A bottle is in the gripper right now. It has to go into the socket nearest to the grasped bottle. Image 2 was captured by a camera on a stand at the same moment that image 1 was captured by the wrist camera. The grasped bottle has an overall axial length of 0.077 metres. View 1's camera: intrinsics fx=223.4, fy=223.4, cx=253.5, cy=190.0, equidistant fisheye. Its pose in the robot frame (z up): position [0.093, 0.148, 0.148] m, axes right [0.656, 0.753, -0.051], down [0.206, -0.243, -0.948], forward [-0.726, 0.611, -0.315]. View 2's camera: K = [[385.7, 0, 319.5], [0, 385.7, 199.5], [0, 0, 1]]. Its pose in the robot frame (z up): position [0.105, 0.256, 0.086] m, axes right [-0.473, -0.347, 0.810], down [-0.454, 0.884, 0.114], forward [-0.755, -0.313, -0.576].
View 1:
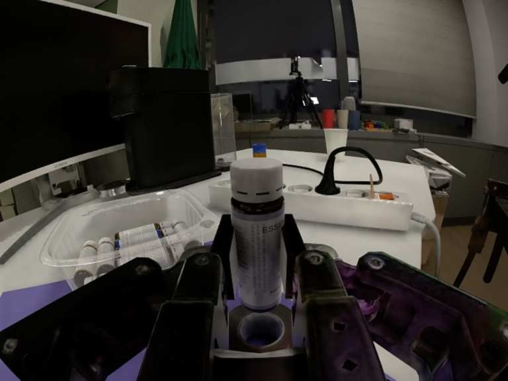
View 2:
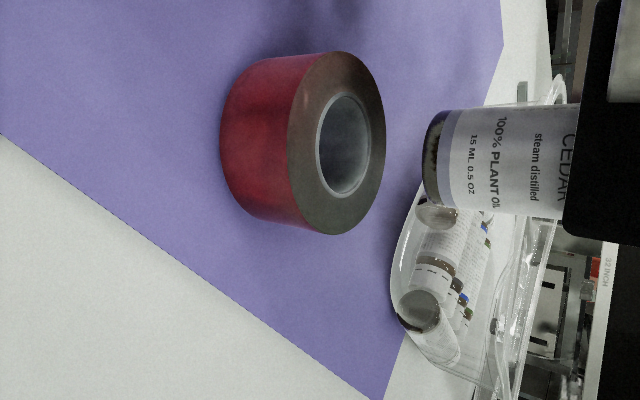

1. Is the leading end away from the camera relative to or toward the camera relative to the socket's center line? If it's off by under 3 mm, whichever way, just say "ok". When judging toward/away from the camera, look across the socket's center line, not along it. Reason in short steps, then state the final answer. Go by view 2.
View 2: leading end at (438, 158), socket at (346, 145)
View 1: leading end at (260, 298), socket at (261, 328)
Let g be the gap along the axis, d the offset away from view 2's camera, and s the offset downward in view 2
s ≈ 2.3 mm
In view 2 it looks 22.8 mm out along the axis: 0.85 g + 0.53 d - 0.01 s = 22.8
In view 1 it looks 0.2 mm across the axis (right is positive): -0.95 d + 0.31 s = 0.2
Solving: g = 26.5 mm, d = 0.5 mm
Final answer: ok

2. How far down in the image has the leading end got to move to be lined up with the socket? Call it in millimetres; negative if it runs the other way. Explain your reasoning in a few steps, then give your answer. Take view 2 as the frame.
Leading end at (438, 158), socket at (346, 145)
Gap along the axis ≈ 26.6 mm
Pushed straight in, it lands at (346, 153)
Its miss has a component of 8.0 px down in the image
Scale that way ≈ 3.54 px/mm
Offset = 8.0 / 3.54 = 2.3 mm
Final answer: -2.3

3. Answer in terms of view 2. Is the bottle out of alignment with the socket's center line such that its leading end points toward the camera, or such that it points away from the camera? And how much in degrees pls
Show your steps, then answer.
Leading end at (438, 158)
20 mm back along its center line: (528, 161)
If it were straight, that would be at (529, 163)
The difference has a component of 0.3 px toward the camera
At about 0.68 px/mm, that's 0.3 / 0.68 = 0.4 mm
Its back end leans asin(0.4 / 20) = 1° that way, so its leading end points away from the camera
Final answer: Away, 1 degree
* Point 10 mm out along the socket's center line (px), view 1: (260, 319)
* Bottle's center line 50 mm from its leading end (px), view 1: (257, 221)
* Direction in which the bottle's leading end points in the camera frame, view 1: [0.03, 0.94, 0.34]
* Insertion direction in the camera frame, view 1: [0.05, 0.95, 0.31]
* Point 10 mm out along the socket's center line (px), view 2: (377, 146)
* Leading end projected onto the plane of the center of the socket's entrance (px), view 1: (261, 325)

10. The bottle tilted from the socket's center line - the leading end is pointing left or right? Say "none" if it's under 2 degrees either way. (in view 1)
none

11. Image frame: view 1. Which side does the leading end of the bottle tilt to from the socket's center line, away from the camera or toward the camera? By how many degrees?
Away, 1 degree

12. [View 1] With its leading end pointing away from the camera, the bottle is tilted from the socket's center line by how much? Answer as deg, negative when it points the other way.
1
